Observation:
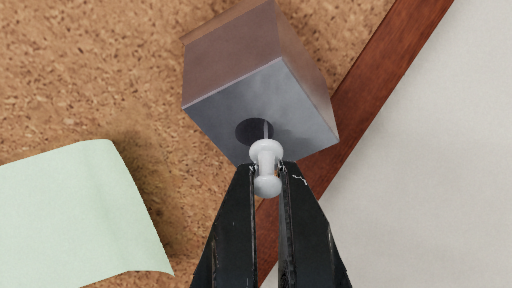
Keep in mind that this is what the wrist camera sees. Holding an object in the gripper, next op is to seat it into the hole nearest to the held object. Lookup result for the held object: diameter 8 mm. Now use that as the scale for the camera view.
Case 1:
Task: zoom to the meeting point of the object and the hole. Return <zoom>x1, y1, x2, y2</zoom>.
<zoom>190, 70, 340, 220</zoom>
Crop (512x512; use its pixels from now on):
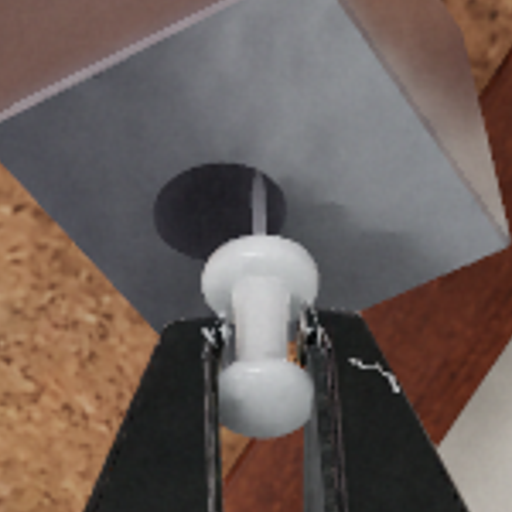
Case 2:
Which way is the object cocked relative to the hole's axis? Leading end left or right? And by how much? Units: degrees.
3° right
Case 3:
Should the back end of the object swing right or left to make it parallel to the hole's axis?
Right
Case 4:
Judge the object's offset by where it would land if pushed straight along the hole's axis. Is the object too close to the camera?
Yes.
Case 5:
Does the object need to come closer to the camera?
No.
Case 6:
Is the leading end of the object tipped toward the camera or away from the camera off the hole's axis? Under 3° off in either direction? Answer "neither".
neither
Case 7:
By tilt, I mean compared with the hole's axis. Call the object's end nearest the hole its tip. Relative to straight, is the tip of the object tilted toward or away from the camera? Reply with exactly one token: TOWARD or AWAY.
AWAY
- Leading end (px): [257, 168]
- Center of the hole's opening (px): [219, 212]
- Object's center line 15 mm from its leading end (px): [261, 312]
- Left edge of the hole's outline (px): [152, 218]
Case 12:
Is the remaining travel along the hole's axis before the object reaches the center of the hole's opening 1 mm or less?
Yes
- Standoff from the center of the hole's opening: 0.0 mm
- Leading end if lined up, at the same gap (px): [219, 213]
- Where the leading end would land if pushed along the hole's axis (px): [257, 168]
